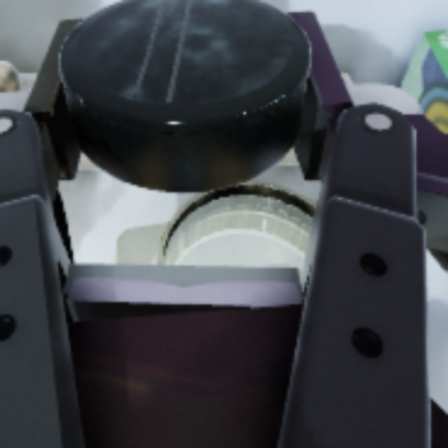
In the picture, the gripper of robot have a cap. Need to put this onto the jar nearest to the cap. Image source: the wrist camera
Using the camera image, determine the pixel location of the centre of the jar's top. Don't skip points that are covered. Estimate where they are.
(259, 267)
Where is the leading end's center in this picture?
(184, 107)
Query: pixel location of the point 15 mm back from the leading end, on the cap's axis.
(182, 56)
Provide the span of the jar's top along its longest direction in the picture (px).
226 px
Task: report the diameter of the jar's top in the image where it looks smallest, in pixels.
194 px
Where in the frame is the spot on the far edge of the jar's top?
(259, 180)
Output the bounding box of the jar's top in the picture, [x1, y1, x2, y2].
[156, 180, 371, 388]
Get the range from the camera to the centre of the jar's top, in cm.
11.8 cm
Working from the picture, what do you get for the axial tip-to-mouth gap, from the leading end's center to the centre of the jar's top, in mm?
24.9 mm
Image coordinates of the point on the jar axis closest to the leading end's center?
(271, 209)
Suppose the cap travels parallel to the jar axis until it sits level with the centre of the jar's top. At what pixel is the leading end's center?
(185, 169)
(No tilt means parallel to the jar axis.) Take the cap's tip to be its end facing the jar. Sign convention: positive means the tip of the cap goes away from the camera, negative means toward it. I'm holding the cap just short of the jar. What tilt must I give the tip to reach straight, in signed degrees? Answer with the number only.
6.7
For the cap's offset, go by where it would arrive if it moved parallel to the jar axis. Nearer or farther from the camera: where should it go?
nearer
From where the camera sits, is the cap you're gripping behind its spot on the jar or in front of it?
Behind
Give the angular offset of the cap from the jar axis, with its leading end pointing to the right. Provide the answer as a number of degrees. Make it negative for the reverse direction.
1.6
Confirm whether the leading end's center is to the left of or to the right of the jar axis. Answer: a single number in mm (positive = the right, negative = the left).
-20.3
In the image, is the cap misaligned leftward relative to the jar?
Yes
